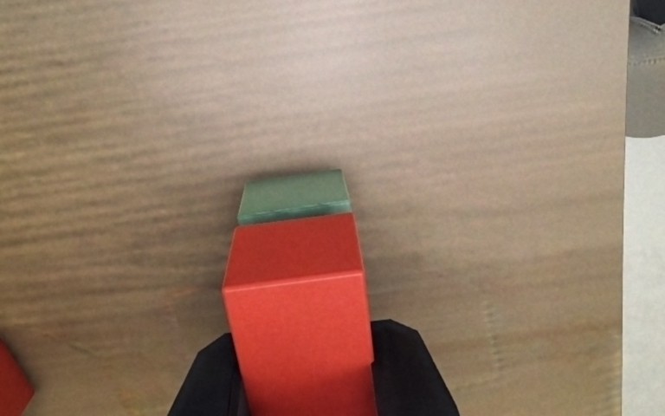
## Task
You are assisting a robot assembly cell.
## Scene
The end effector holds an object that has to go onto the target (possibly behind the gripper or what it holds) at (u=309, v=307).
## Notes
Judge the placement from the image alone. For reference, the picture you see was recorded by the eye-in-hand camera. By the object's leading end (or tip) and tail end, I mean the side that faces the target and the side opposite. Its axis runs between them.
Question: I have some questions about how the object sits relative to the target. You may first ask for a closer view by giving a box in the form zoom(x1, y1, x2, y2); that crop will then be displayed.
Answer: zoom(150, 96, 470, 416)
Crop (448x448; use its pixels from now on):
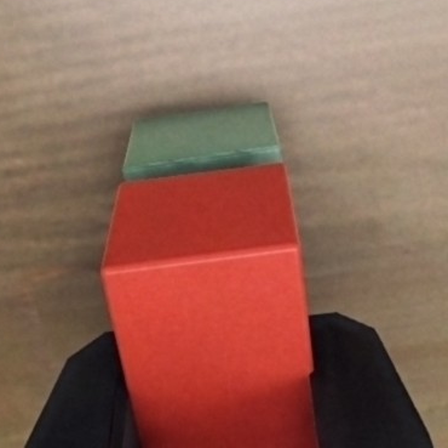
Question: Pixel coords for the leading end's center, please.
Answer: (223, 309)
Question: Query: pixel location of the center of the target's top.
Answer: (223, 295)
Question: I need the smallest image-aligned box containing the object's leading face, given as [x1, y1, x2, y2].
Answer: [118, 159, 314, 438]
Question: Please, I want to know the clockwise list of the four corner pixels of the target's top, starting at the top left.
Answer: (119, 166), (282, 143), (315, 409), (171, 430)
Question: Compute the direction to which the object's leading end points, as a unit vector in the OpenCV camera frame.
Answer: [-0.05, -0.42, 0.91]
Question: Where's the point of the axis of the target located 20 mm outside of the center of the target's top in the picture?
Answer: (226, 350)
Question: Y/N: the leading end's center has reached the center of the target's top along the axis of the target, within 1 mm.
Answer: No
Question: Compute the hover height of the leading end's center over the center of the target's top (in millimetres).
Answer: 6 mm
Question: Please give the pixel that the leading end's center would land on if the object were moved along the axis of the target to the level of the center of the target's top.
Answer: (223, 295)
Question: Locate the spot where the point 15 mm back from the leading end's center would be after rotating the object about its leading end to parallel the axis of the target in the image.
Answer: (226, 353)
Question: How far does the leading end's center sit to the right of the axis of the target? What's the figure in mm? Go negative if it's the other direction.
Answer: 0
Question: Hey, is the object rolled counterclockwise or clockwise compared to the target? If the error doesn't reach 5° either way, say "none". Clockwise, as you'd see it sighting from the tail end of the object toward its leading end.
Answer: none
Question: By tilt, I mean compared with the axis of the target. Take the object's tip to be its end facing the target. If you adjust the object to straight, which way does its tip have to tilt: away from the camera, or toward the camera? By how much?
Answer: Away from the camera, 5 degrees
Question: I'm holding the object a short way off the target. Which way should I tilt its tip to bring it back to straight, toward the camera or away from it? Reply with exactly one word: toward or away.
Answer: away
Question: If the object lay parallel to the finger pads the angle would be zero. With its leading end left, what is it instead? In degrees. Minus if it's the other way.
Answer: 1
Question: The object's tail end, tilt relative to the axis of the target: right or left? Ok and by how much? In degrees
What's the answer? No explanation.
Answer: Left, 1°
